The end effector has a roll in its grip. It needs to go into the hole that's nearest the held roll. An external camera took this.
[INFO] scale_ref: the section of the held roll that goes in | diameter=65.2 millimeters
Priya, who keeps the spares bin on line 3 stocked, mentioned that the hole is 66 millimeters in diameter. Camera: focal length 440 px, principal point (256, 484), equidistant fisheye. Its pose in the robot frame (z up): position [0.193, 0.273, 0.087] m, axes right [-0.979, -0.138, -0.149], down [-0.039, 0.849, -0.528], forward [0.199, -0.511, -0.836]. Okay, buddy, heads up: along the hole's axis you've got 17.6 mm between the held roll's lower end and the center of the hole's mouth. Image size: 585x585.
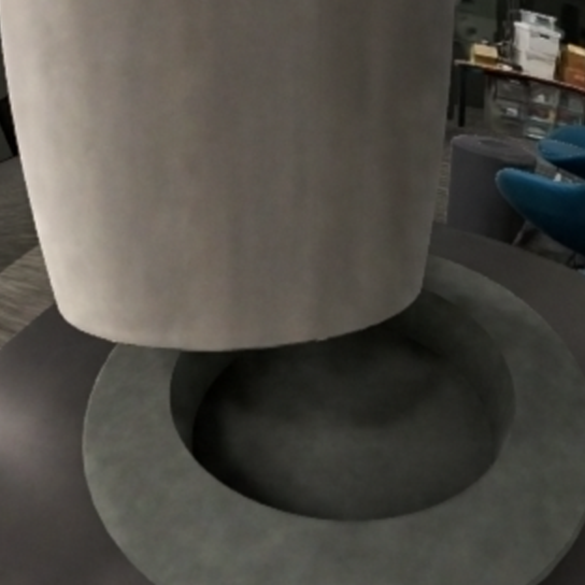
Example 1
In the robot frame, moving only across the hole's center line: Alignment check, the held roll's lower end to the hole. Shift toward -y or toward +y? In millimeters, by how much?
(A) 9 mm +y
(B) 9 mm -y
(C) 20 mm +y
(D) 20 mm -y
A
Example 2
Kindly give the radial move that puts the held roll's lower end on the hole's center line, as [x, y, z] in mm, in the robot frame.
[-18.3, 8.9, 0.0]
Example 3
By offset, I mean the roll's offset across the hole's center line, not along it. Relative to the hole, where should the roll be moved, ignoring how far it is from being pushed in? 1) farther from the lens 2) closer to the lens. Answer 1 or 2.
2
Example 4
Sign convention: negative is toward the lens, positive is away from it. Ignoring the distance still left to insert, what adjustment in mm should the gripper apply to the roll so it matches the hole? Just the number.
-12
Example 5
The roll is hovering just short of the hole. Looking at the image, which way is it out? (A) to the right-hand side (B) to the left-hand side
B
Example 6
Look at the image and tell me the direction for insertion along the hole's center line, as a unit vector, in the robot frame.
[0.00, 0.00, -1.00]
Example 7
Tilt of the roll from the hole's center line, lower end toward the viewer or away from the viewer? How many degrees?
toward, 8°
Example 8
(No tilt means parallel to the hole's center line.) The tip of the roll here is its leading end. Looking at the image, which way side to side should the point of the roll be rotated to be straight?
Right
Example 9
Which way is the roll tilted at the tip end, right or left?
Left
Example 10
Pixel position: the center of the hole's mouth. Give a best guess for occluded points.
(342, 362)
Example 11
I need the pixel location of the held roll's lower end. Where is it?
(237, 261)
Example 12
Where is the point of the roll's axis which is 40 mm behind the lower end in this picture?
(224, 41)
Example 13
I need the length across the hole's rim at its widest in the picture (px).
346 px
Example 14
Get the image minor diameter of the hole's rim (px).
247 px
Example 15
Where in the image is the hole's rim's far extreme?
(321, 273)
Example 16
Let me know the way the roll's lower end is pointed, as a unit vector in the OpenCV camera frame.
[0.03, 0.65, 0.76]
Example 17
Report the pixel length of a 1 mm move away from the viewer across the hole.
3.6
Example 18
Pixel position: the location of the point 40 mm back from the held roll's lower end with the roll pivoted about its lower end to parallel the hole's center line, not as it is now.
(188, 43)
